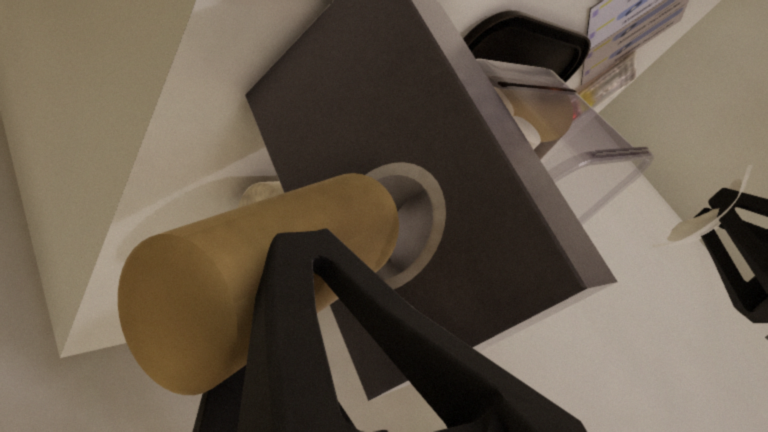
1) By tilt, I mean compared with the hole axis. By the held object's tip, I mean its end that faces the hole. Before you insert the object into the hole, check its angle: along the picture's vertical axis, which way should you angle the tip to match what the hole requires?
Down
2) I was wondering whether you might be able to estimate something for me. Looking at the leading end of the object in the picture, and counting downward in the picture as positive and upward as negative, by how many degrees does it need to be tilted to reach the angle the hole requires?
+18°
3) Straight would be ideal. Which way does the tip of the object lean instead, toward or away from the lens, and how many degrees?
Away from the lens, 5°
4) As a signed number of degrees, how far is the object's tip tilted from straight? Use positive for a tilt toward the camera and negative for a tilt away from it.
-5°
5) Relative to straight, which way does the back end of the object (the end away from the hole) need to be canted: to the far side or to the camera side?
Far side
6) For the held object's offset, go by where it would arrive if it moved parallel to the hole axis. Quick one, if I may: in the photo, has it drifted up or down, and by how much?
Down, 1.0 mm
